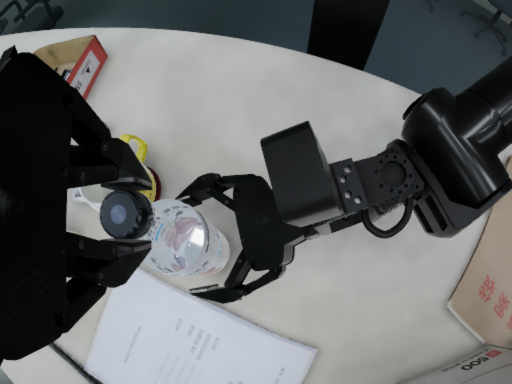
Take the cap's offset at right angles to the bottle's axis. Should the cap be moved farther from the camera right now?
No

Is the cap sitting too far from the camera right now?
Yes

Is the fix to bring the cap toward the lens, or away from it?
Toward the lens, 6.5 mm.

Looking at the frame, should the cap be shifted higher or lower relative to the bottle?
Lower

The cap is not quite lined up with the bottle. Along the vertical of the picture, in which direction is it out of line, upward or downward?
Upward

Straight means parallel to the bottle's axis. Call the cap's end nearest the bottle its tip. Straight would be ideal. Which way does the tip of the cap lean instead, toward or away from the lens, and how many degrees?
Away from the lens, 5°

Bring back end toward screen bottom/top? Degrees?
Toward screen top, 10°

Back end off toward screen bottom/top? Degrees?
Toward screen bottom, 10°
